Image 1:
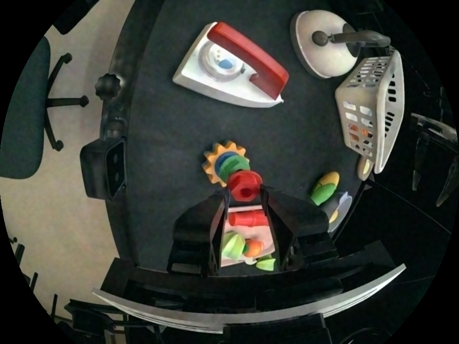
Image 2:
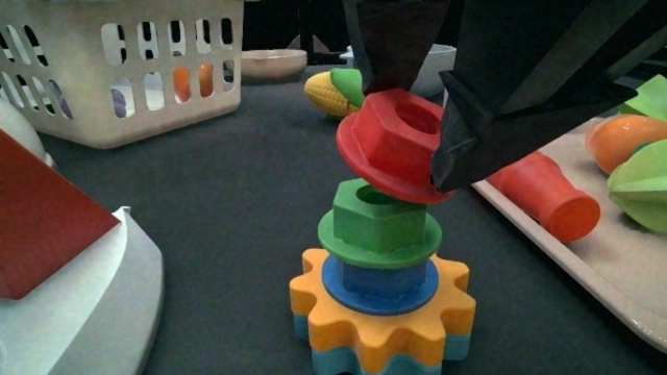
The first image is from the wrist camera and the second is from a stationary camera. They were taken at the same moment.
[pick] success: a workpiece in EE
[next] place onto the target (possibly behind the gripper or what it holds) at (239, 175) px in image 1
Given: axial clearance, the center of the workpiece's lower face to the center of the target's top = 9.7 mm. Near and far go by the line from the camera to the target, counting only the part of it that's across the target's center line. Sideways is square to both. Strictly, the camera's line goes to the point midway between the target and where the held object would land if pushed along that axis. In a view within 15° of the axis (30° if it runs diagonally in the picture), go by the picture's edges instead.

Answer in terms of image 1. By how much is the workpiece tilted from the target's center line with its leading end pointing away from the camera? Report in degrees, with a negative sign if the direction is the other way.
5
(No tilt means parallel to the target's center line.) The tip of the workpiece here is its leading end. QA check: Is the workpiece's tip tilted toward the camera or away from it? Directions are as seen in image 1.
The tip is tilted 5° away from the camera.
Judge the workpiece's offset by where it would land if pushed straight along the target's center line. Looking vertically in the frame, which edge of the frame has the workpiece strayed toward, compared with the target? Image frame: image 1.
The bottom edge
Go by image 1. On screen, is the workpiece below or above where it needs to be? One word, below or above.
below
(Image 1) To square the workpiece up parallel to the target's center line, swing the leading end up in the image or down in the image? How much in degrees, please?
26 deg down
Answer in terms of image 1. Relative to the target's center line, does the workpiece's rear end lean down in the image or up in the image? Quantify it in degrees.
26 deg down
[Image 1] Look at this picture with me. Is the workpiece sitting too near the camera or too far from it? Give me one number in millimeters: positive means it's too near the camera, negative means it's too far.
-4 mm
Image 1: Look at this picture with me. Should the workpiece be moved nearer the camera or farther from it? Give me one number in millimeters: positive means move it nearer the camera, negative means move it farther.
+4 mm
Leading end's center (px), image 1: (244, 183)
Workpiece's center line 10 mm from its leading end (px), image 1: (245, 190)
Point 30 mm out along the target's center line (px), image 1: (255, 189)
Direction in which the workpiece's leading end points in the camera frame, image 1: [-0.01, -0.63, 0.78]
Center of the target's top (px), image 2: (380, 193)
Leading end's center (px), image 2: (396, 156)
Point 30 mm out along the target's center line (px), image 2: (383, 79)
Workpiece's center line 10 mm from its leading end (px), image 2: (414, 126)
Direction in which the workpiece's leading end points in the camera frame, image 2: [-0.33, 0.70, 0.63]
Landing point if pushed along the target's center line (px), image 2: (395, 189)
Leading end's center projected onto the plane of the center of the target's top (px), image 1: (239, 179)
